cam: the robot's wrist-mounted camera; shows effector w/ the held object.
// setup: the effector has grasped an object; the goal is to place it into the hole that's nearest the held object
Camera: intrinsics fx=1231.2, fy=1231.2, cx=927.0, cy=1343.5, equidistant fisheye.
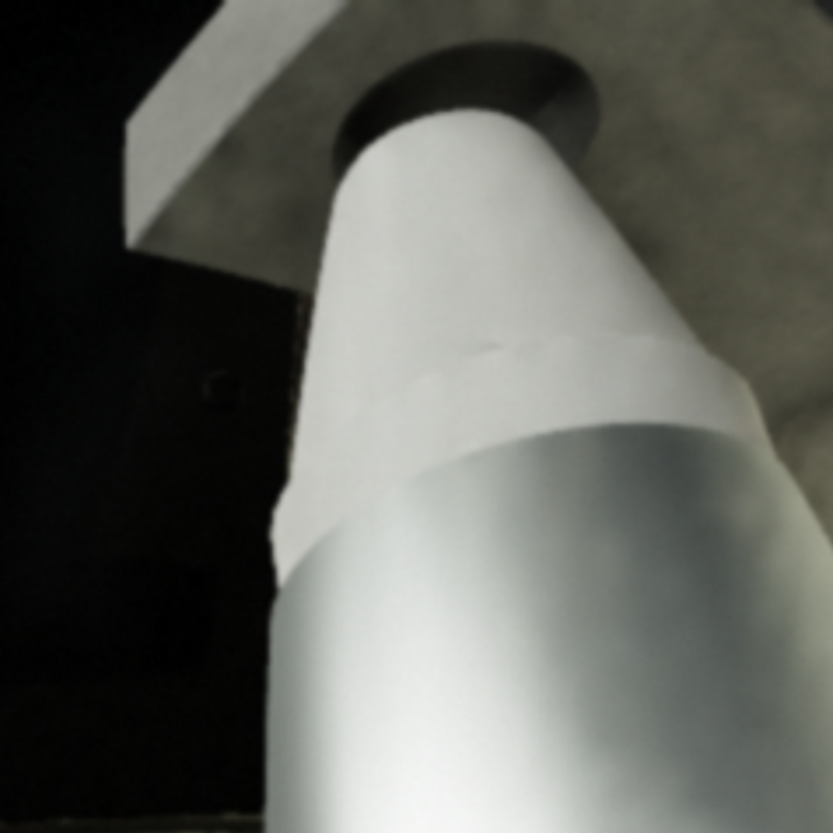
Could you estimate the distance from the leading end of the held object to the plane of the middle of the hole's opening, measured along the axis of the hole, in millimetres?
7 mm
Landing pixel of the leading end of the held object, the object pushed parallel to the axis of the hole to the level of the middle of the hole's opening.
[431, 125]
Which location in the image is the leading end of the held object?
[440, 168]
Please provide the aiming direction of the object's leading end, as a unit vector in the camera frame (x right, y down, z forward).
[-0.27, -0.93, -0.23]
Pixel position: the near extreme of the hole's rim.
[448, 46]
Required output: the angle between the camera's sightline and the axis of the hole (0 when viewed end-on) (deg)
41 degrees
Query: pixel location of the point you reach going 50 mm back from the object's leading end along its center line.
[551, 637]
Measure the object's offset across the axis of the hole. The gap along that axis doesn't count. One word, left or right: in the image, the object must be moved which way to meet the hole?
right
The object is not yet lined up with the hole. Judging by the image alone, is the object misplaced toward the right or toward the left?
Toward the left
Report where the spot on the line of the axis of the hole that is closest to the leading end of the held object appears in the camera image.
[476, 180]
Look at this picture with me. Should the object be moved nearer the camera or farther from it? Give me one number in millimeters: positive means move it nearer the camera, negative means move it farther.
-3 mm
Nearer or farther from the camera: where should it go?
farther
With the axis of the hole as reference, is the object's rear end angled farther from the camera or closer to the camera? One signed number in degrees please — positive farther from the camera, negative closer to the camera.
+3
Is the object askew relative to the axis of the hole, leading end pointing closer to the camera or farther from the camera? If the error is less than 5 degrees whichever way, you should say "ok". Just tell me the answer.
ok
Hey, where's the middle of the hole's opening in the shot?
[467, 138]
